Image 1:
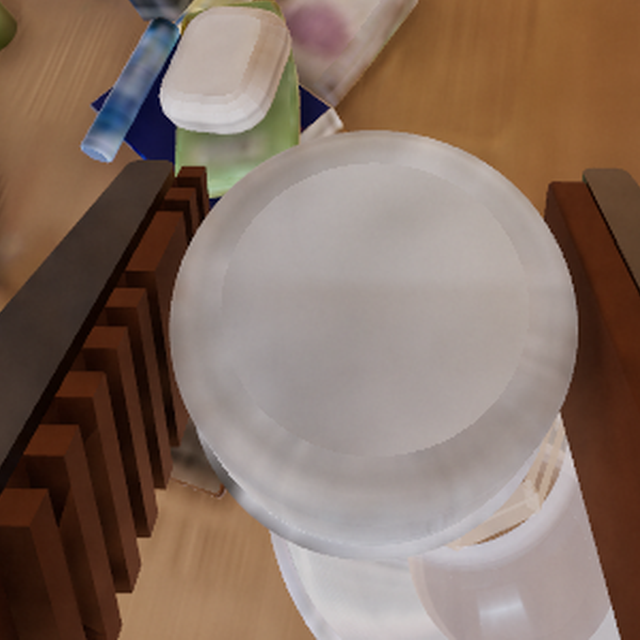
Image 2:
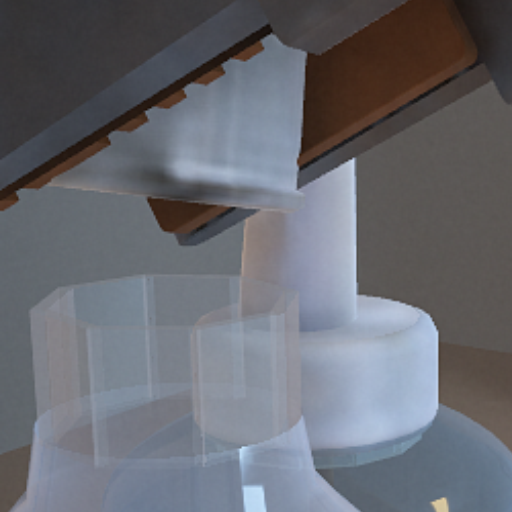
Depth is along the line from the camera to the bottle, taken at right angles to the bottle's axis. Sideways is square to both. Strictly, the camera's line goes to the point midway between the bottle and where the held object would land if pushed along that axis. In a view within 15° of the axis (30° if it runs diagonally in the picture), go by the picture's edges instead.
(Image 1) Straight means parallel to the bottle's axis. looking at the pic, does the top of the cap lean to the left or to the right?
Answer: right
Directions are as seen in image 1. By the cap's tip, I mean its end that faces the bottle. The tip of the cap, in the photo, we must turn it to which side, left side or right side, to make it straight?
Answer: right
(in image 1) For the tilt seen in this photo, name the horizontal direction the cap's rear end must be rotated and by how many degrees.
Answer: Left, 10°
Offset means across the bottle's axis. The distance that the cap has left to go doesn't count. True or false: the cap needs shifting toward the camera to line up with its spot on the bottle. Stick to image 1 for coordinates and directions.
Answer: True
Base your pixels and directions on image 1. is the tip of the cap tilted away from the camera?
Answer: yes
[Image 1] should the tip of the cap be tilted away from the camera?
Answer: no
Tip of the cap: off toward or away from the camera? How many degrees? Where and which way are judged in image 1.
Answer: Away, 7°
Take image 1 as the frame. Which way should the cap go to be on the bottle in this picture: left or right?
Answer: right
